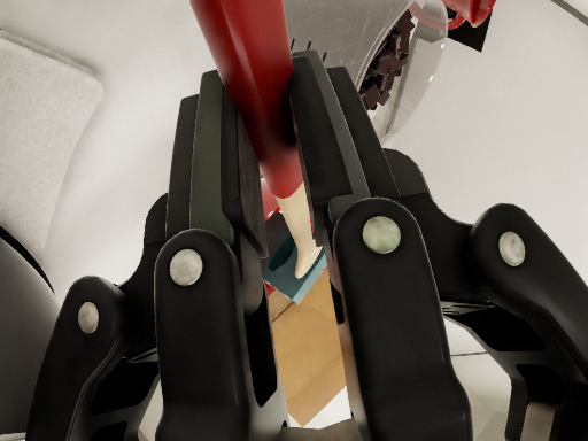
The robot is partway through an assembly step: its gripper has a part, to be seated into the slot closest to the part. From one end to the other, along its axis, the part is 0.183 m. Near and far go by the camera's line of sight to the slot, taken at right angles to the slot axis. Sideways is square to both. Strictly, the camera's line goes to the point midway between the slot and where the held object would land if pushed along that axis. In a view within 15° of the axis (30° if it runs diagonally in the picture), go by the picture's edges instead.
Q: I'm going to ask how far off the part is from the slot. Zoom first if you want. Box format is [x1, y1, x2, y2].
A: [240, 200, 390, 350]
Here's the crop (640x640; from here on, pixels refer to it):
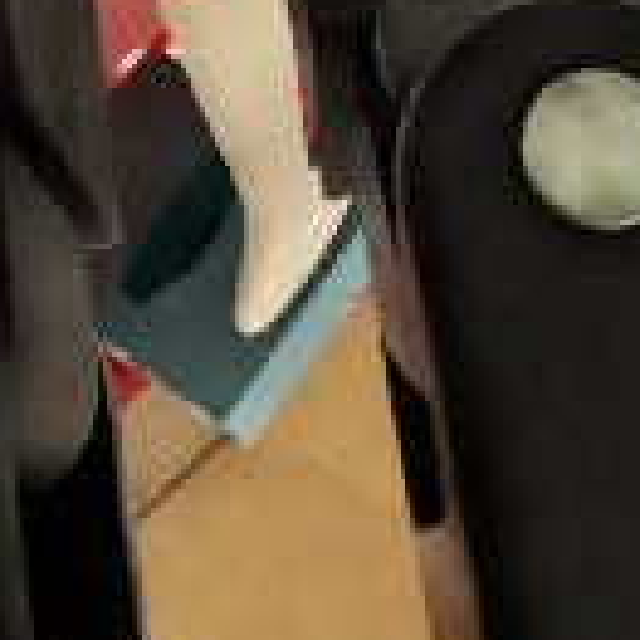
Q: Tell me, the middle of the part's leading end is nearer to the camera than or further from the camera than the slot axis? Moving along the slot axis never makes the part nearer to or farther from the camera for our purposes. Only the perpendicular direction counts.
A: nearer
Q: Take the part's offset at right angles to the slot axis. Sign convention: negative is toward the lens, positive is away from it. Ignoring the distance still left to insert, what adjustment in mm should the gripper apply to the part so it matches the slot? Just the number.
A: 21
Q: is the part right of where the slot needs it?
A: yes
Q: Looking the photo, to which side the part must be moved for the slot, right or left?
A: Left
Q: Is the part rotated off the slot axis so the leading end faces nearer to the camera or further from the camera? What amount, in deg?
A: 1° further
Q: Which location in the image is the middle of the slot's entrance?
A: [184, 227]
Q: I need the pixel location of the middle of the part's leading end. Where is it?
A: [298, 273]
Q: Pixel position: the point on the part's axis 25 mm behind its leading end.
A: [289, 236]
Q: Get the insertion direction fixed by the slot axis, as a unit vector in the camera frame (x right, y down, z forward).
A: [0.12, 0.39, 0.91]
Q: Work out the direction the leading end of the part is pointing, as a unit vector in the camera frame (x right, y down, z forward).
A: [0.11, 0.37, 0.92]
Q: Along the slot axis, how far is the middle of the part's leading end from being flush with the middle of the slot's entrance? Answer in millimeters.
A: Unclear from this far: roughly 12 to 35 mm. A closer look would settle it.
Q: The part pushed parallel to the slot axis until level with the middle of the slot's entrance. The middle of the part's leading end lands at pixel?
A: [304, 296]
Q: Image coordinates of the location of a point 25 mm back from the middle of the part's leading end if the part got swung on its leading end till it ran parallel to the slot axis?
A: [288, 233]
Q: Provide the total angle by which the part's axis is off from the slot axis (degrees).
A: 1
